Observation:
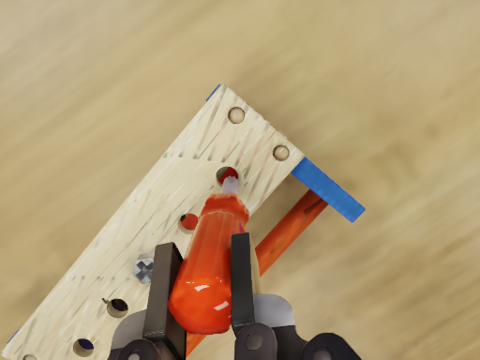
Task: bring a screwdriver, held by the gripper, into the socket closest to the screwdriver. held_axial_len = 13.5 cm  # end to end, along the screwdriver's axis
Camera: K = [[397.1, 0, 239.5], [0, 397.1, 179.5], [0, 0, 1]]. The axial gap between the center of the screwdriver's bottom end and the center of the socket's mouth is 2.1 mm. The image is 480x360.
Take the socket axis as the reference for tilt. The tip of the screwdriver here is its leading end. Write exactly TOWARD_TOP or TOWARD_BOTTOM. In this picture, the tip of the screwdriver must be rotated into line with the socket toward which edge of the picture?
TOWARD_BOTTOM
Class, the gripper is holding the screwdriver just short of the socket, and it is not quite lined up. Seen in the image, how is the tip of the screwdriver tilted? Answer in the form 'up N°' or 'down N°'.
up 8°
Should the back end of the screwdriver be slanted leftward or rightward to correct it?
It should be slanted rightward.
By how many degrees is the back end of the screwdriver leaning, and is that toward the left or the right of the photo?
2°, toward the left.
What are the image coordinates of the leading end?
x=231, y=178
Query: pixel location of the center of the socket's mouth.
x=226, y=177
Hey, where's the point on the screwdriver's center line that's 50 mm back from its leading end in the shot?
x=225, y=209
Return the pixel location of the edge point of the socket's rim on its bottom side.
x=226, y=188
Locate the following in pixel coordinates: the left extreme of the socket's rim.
x=215, y=177
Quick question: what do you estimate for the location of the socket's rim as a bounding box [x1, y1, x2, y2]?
[215, 166, 238, 188]
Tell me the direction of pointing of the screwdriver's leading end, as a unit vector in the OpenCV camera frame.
[0.04, -0.32, 0.94]
